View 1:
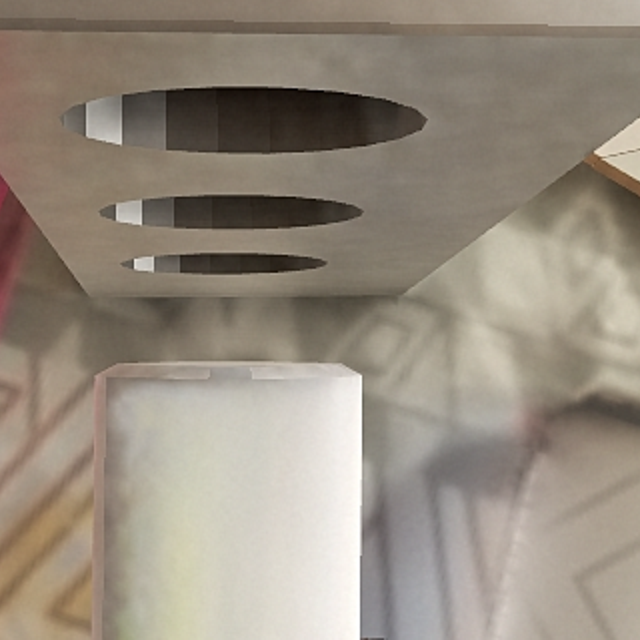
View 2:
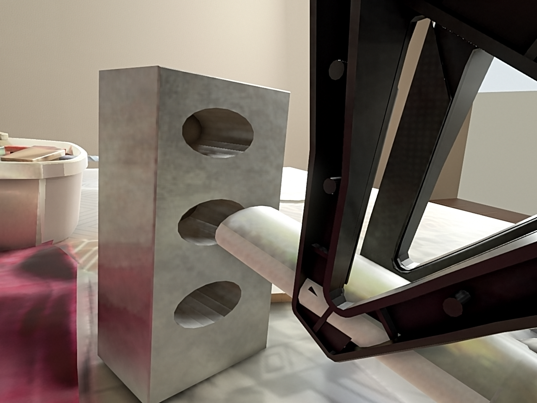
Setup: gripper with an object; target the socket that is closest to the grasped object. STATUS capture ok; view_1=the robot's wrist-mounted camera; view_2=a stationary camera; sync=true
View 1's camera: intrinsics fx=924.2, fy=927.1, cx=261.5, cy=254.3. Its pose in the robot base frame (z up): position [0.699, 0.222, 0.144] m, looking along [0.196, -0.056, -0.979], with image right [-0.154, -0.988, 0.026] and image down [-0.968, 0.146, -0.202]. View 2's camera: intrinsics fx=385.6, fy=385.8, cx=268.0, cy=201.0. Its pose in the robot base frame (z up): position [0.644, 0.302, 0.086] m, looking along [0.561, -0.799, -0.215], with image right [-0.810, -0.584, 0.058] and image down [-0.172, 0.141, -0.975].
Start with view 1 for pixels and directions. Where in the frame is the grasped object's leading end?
[230, 361]
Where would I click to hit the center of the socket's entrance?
[232, 213]
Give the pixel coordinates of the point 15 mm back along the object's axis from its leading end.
[228, 521]
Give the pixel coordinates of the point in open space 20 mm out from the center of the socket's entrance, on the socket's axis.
[235, 415]
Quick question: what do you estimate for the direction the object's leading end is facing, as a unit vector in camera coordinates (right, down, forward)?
[0.01, -1.00, 0.02]
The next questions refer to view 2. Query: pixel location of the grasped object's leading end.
[249, 226]
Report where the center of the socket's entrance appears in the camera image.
[215, 222]
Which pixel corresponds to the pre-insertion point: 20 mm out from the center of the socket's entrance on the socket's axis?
[262, 239]
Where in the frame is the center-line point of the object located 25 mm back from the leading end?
[319, 270]
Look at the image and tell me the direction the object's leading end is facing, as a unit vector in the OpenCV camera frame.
[-0.68, -0.36, 0.63]
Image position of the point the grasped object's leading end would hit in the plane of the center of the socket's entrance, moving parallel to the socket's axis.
[214, 214]
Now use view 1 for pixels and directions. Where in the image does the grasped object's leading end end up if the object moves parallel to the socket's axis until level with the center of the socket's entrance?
[228, 207]
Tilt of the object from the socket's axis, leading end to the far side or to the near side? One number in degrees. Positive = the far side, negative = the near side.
-10
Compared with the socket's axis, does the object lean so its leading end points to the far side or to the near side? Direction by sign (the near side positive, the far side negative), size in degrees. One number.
10
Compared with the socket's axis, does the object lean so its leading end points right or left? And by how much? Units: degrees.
1° right
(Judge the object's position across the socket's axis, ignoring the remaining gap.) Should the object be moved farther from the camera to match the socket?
Yes
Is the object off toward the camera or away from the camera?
toward the camera
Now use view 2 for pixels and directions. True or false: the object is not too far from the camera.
True
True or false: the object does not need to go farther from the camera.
False
